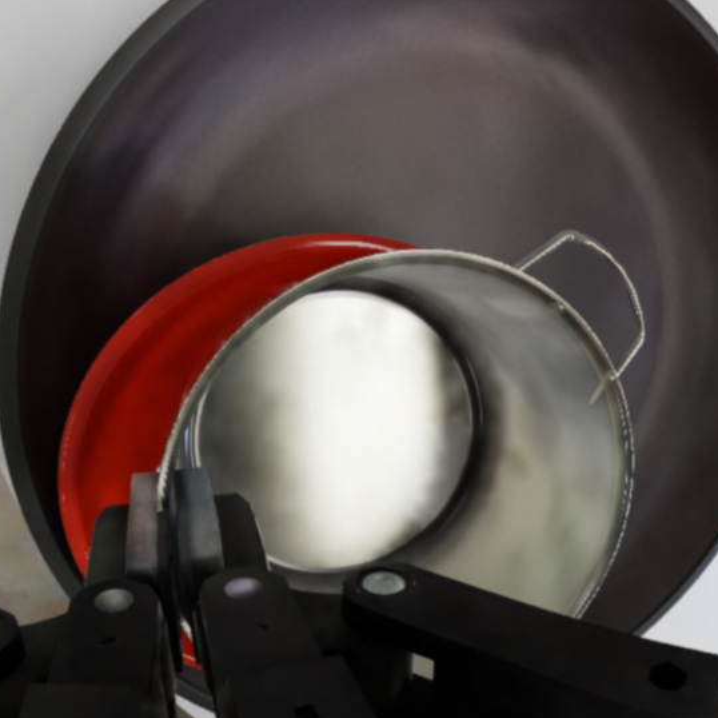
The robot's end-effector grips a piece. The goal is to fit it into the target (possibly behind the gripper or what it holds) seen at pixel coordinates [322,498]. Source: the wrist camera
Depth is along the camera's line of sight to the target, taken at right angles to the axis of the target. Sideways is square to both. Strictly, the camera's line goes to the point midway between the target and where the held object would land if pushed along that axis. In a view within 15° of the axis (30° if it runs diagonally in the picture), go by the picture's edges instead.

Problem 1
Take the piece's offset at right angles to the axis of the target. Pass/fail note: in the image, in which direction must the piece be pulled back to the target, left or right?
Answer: Left
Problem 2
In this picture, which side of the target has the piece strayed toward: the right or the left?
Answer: It has strayed toward the right.
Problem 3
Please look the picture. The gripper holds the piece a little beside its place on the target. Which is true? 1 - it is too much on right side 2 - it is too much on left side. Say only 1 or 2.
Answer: 1
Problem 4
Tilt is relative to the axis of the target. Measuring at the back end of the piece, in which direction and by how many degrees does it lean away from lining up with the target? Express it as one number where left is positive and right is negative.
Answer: -4°
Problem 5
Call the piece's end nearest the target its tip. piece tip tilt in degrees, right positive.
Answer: -4
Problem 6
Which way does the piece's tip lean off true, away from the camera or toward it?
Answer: Away
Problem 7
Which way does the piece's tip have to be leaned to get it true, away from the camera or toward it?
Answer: Toward
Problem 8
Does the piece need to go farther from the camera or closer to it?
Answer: Farther from the camera, by 22.3 mm.
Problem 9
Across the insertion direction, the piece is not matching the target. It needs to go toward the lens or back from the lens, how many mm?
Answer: Back from the lens, 22.3 mm.
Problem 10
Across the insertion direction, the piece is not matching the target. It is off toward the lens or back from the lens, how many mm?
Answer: Toward the lens, 22.3 mm.
